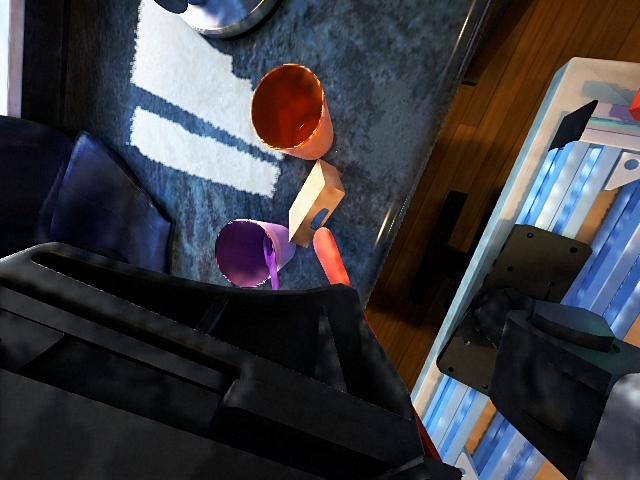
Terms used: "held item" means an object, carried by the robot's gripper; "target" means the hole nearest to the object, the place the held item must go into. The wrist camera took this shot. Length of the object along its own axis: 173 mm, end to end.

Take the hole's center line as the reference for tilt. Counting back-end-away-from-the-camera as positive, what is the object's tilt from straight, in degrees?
-5 degrees
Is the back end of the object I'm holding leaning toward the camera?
Yes.
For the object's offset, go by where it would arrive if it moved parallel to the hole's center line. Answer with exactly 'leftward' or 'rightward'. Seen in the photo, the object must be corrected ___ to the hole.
rightward
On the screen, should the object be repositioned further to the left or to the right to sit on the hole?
It should be repositioned further to the right.
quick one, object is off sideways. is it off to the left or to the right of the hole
to the left
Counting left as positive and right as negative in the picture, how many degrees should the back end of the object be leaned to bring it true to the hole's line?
9°
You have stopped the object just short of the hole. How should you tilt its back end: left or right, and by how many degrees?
Left, 9°
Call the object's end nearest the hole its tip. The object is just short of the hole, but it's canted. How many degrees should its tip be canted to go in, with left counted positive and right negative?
-9°
